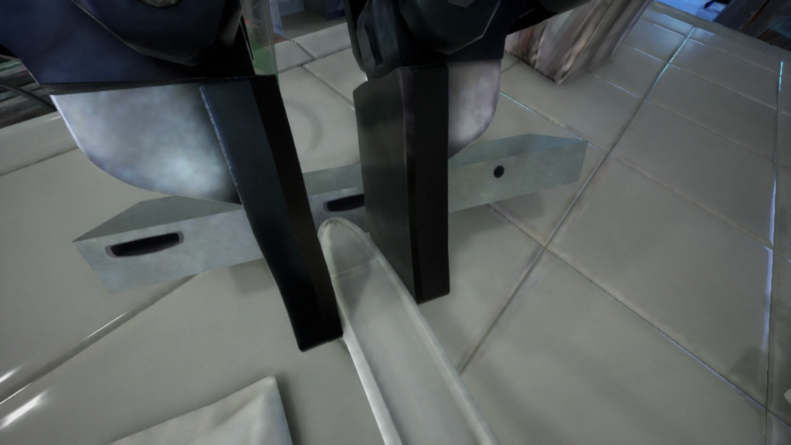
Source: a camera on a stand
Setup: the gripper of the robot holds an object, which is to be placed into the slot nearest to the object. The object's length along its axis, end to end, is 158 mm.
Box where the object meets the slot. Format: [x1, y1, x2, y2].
[220, 130, 470, 380]
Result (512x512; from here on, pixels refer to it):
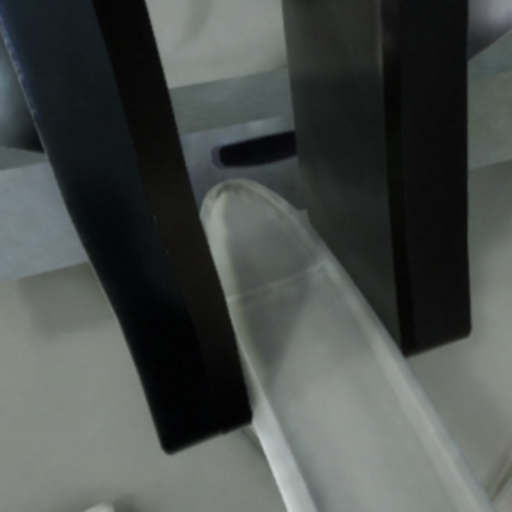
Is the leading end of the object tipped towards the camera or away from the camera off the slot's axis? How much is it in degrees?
Towards, 6°
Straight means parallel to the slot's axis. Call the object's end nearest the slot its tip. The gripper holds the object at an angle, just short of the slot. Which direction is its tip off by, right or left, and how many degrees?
Left, 5 degrees
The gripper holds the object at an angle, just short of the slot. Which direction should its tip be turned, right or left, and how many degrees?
Right, 5 degrees
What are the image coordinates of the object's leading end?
(227, 186)
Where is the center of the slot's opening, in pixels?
(269, 149)
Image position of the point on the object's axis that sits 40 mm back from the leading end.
(346, 423)
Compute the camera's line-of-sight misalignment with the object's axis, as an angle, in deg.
29°
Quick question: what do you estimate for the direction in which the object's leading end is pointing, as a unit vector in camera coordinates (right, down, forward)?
[-0.42, -0.44, 0.79]
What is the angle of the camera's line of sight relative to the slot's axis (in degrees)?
21°
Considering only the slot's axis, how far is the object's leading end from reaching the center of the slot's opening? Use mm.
8.8 mm
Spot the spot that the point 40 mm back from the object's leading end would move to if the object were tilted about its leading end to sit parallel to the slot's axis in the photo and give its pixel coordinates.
(283, 410)
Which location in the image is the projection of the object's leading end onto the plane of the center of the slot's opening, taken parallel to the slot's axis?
(221, 163)
